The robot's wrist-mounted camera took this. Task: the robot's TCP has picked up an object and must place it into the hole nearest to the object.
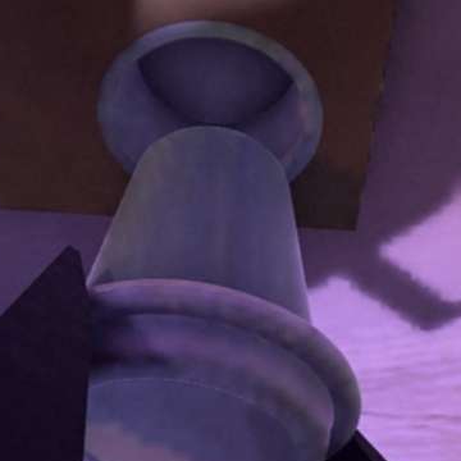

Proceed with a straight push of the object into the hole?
Not yet. Shift the object 1.9 mm left and 8.6 mm closer to the camera. Then slide it straight in.

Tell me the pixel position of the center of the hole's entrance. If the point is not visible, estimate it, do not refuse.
[206, 123]

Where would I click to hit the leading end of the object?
[211, 182]

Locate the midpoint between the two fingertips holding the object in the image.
[191, 342]

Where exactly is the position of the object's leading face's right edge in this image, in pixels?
[286, 192]

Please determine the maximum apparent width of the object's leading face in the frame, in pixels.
150

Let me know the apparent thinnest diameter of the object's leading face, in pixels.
111

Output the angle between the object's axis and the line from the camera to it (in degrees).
42

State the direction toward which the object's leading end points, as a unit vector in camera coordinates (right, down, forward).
[0.15, -0.59, 0.80]

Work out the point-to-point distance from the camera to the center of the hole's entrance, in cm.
9.3 cm

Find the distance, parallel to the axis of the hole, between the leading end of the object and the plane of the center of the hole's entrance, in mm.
4.1 mm

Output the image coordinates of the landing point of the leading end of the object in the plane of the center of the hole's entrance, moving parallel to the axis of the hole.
[212, 166]
